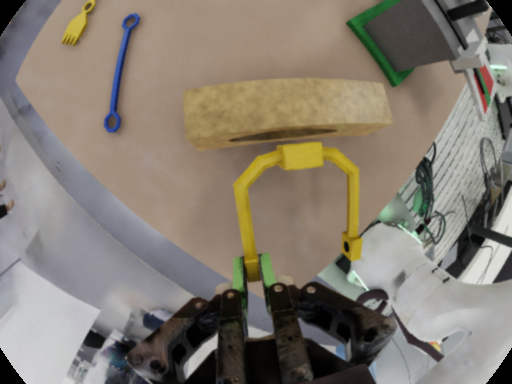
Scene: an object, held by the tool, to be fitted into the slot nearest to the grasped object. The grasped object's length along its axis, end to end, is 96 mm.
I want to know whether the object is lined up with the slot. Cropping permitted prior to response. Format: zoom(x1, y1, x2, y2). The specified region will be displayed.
zoom(180, 84, 480, 384)
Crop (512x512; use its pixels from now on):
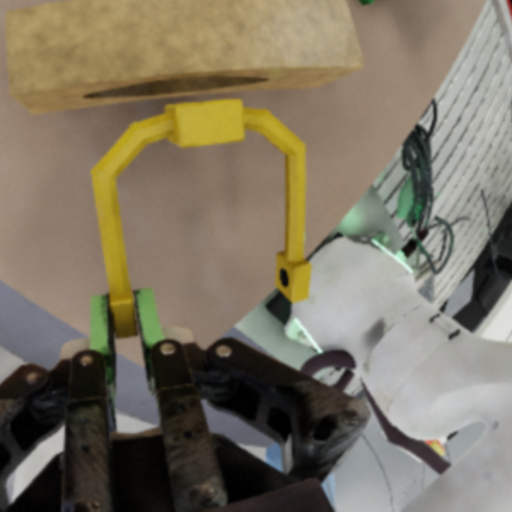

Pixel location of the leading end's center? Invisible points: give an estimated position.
[201, 101]

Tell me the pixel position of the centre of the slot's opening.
[180, 86]

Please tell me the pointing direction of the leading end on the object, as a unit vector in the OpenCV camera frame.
[-0.12, -0.97, -0.22]

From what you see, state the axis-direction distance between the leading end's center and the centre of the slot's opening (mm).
10.5 mm

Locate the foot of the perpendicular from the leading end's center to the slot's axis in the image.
[184, 109]

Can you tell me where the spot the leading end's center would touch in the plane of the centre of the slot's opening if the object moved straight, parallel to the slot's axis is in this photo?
[196, 76]

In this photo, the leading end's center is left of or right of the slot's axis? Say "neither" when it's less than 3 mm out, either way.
Right

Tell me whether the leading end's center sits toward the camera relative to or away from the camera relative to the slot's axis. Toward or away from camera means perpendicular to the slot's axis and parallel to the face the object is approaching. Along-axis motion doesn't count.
Toward

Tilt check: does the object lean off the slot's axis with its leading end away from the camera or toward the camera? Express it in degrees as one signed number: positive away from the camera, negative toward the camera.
-11
